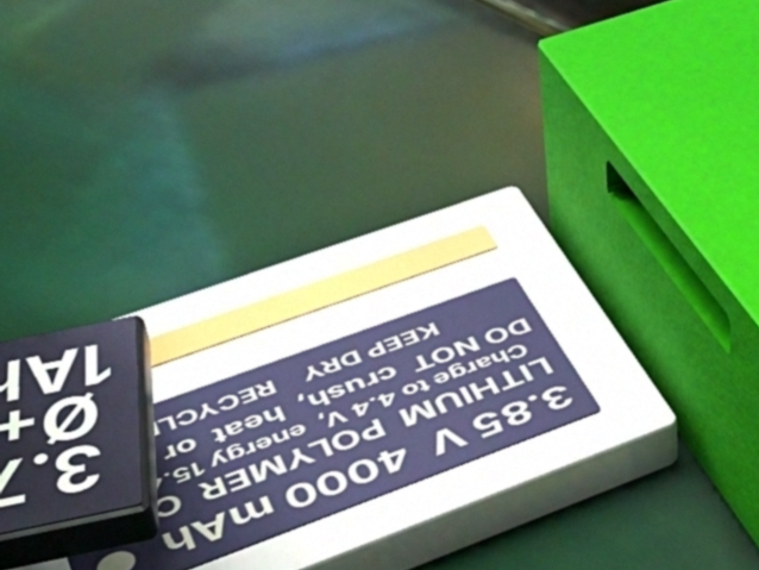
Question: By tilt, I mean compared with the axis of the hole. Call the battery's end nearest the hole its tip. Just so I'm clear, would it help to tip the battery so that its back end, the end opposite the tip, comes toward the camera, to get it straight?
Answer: Yes
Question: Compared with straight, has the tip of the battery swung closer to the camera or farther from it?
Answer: closer
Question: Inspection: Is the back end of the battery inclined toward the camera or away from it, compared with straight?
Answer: The back end is inclined 10° away from the camera.
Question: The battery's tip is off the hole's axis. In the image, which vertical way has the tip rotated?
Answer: Down
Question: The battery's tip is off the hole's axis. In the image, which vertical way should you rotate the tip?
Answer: Up
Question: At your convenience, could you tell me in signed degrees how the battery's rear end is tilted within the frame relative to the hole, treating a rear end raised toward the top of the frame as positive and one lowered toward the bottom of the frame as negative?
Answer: +8°
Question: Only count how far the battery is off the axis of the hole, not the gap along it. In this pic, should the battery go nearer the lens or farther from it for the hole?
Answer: Nearer
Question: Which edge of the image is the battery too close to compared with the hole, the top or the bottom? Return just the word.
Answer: top
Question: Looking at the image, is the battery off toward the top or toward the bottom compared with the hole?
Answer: It's off toward the top of the image.
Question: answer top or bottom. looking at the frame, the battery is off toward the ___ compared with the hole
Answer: top
